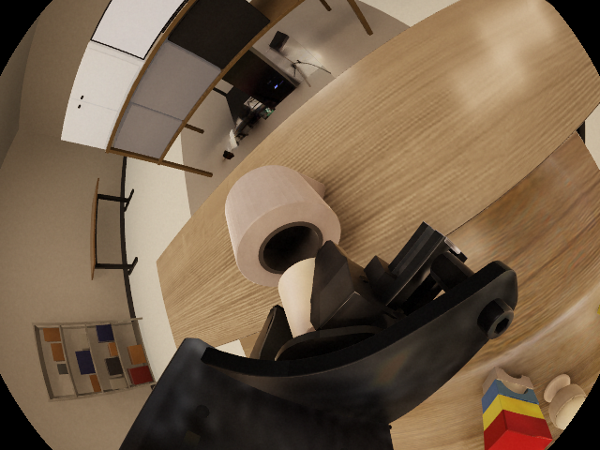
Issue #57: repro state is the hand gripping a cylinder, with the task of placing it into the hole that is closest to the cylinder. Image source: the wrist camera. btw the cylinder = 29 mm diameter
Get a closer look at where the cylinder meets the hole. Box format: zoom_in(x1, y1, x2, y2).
zoom_in(240, 190, 350, 300)
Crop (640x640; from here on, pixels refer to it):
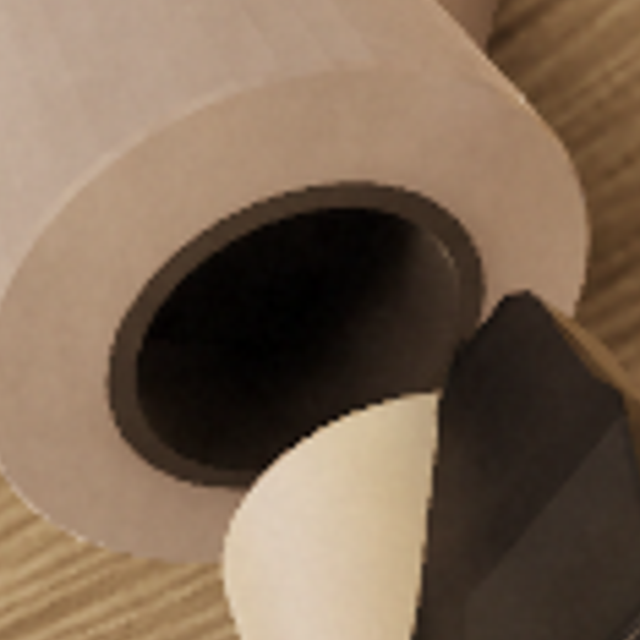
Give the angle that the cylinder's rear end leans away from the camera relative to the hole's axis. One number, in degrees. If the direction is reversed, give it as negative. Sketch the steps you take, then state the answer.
If it were straight, the cylinder would be seen about 56° from end-on
It's seen about 50° from end-on
Its rear end leans 56 - 50 = 6° toward the camera, so its leading end points away from the camera
Answer: -6
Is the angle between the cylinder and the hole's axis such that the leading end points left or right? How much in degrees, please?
3 deg right
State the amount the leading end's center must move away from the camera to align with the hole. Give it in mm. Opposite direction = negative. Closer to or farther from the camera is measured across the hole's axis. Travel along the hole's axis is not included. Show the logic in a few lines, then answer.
Leading end at (401, 531), hole at (302, 349)
Gap along the axis ≈ 19.9 mm
Pushed straight in, it lands at (312, 365)
Its miss has a component of 18.6 px away from the camera
Scale that way ≈ 7.69 px/mm
Offset = 18.6 / 7.69 = 2.4 mm
Answer: -2.4
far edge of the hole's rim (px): (353, 443)
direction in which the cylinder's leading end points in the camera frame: [-0.28, -0.52, 0.81]
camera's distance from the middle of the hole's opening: 11.7 cm
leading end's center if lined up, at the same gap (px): (392, 516)
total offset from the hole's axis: 2.4 mm
